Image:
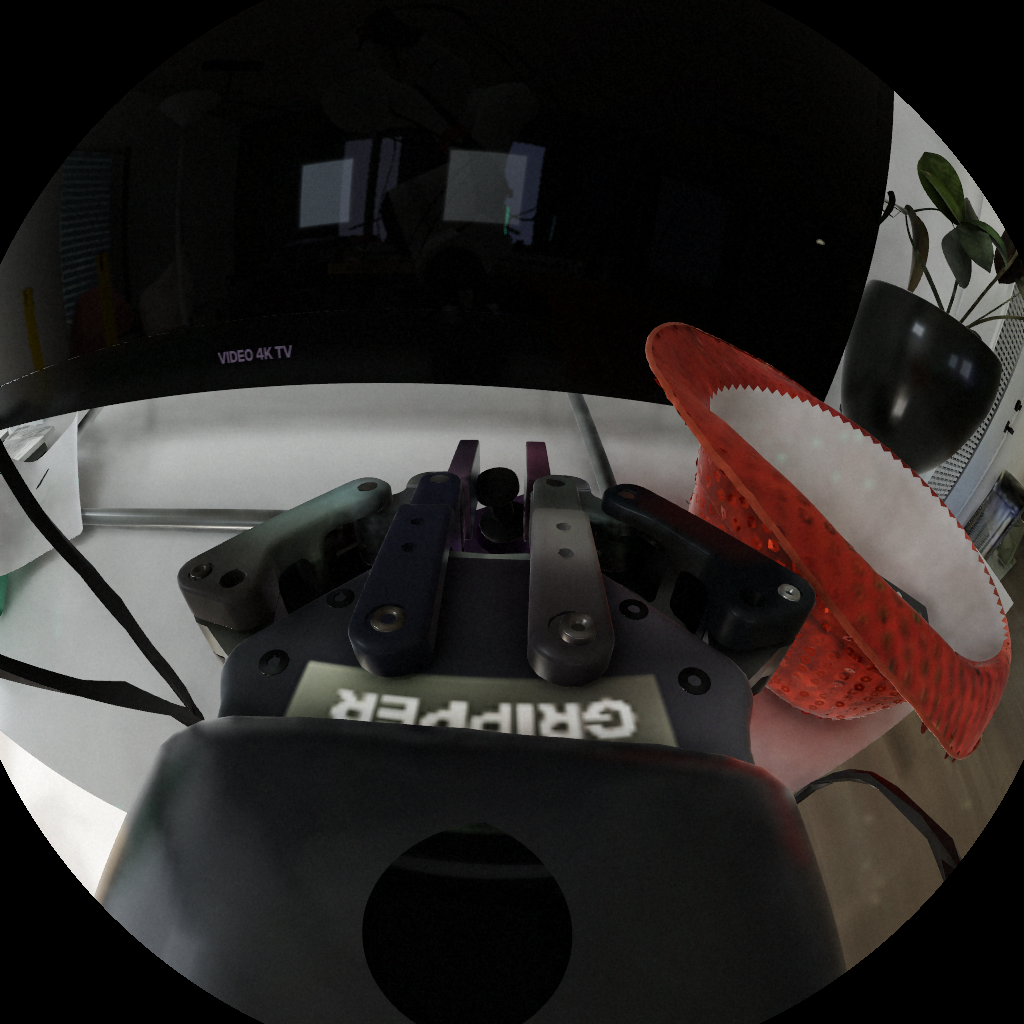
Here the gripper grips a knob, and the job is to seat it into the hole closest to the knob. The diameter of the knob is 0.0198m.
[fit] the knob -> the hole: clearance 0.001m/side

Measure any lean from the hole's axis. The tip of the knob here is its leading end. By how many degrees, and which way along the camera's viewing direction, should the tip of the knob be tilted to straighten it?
6° toward the camera
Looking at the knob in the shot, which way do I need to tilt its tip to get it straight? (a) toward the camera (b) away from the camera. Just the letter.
a
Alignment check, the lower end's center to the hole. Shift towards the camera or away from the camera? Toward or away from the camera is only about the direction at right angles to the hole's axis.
towards
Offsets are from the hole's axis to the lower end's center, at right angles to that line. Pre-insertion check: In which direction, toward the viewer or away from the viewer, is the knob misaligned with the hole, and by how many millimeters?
Away from the viewer, 2 mm
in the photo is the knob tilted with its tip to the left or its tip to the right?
right
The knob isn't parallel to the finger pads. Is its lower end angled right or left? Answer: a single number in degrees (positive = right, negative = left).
11
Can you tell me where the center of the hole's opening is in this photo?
(503, 535)
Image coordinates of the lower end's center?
(506, 523)
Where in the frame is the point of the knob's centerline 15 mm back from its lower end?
(498, 495)
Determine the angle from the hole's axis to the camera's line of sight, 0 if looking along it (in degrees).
45
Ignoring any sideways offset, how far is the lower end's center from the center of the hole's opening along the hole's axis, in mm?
5 mm
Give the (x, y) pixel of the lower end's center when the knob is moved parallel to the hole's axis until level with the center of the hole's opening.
(504, 532)
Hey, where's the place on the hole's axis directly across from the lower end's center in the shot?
(505, 526)
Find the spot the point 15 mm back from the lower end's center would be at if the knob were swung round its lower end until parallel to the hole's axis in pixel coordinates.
(510, 493)
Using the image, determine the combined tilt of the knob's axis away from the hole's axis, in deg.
17
